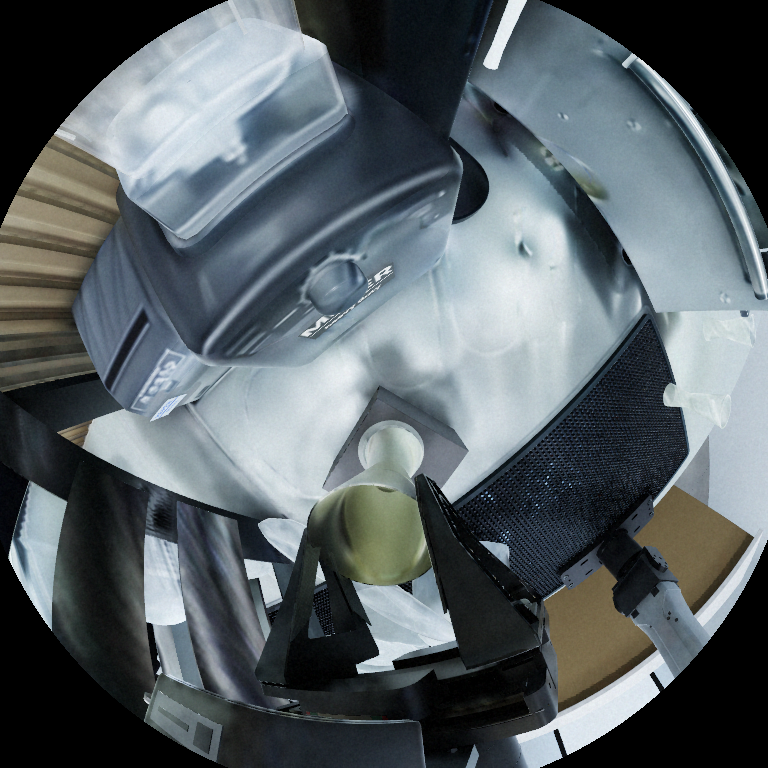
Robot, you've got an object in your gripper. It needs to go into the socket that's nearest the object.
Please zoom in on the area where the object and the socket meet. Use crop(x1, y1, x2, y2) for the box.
crop(280, 380, 470, 570)
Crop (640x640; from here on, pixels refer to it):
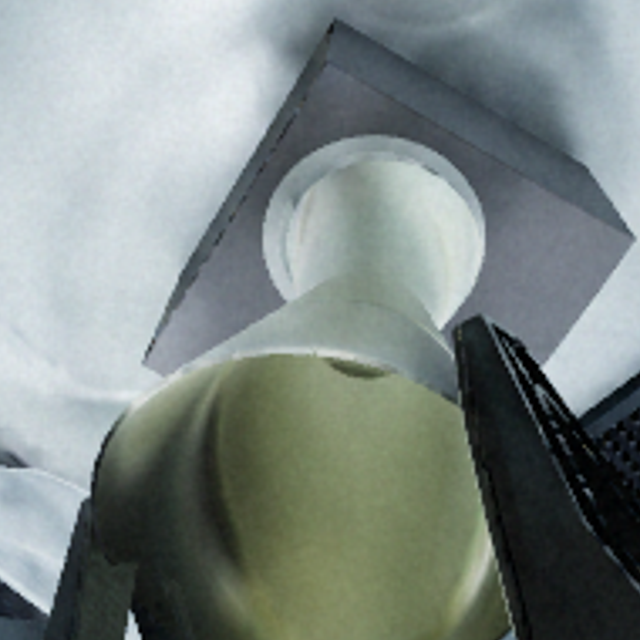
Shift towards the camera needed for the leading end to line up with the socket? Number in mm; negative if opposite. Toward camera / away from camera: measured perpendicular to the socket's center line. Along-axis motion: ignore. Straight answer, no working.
-7
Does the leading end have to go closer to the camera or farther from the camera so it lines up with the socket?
Farther
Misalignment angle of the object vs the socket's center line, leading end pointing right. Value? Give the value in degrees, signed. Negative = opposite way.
6
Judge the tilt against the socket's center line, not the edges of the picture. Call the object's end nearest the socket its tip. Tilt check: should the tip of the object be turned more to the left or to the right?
left
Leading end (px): [382, 251]
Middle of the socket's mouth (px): [374, 241]
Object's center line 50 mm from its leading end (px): [356, 363]
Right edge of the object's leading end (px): [480, 252]
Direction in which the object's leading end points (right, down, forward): [0.13, -0.17, 0.98]
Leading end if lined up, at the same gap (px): [374, 281]
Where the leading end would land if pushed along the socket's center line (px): [381, 215]
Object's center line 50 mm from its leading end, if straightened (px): [387, 362]
